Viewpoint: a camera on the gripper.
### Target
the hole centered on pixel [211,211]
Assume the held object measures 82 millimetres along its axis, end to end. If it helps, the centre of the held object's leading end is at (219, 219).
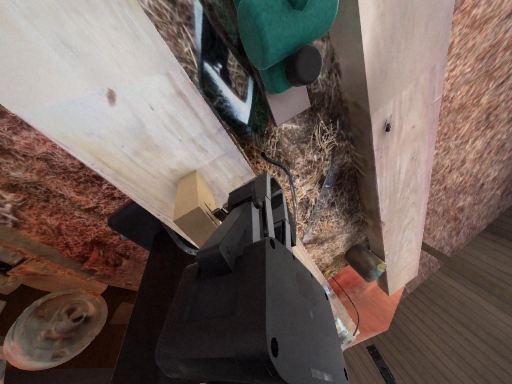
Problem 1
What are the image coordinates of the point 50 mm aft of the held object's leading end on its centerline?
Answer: (254, 198)
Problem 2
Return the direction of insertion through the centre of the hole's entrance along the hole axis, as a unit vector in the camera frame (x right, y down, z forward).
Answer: [-0.86, 0.50, -0.08]
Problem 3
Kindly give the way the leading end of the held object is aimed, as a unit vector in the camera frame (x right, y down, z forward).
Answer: [-0.82, 0.49, 0.29]
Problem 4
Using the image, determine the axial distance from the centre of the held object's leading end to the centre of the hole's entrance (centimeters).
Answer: 0.35 cm
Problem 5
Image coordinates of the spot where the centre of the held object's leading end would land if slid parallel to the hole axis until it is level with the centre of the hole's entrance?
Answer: (216, 220)
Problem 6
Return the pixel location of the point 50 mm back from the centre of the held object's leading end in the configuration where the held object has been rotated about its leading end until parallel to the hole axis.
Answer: (255, 197)
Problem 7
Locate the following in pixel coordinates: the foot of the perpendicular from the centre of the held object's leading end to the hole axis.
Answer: (214, 210)
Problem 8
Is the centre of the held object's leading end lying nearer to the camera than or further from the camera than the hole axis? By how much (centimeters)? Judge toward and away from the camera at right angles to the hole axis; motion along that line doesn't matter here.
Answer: Hard to tell from this view: probably between 1.80 cm nearer and 0.50 cm further. I'd look again from closer, or from another side.
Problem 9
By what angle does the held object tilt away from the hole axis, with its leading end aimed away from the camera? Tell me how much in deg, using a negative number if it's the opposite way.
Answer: +21.4
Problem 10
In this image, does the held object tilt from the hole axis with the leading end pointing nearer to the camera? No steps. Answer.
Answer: No
